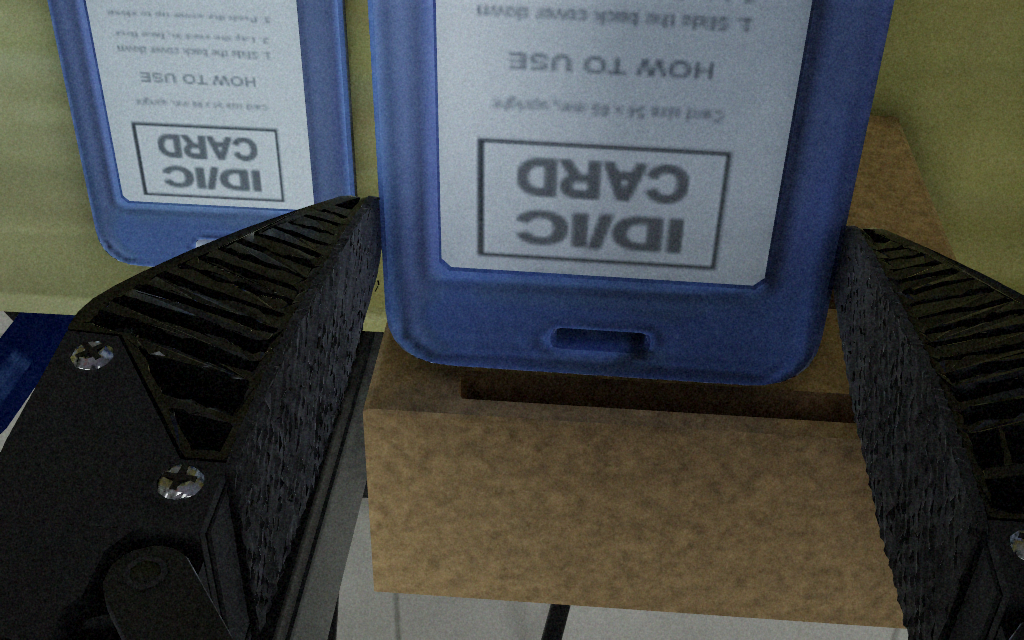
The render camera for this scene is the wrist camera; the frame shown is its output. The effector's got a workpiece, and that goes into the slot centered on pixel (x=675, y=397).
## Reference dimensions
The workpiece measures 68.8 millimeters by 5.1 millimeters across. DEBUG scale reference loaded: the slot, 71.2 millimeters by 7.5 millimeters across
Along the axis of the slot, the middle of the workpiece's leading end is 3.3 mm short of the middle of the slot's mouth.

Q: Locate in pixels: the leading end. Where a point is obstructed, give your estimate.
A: [597, 369]
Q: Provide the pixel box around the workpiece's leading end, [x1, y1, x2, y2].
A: [413, 348, 784, 391]
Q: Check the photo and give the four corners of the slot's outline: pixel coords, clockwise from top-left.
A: [461, 370], [892, 396], [900, 426], [456, 398]
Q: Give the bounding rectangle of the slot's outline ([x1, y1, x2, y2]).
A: [456, 370, 900, 426]
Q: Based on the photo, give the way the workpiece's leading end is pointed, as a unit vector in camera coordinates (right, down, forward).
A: [-0.02, 0.80, 0.60]
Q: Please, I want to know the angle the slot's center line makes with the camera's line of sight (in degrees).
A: 51.6
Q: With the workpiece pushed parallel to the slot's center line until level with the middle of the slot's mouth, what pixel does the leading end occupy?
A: [596, 385]
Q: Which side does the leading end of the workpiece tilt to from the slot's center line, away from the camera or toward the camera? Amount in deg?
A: 1.8 deg away
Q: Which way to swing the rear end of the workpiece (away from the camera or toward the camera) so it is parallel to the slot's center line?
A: Away
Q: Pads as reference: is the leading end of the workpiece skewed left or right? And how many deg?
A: 0.2 deg right
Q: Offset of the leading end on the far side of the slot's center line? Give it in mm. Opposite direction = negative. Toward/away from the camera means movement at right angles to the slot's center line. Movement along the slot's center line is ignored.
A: 1.0
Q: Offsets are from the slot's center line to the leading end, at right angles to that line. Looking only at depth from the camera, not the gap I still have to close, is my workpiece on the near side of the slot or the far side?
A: It's on the far side.
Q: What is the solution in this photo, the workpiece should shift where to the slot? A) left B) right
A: B
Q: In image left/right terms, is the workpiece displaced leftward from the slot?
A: Yes
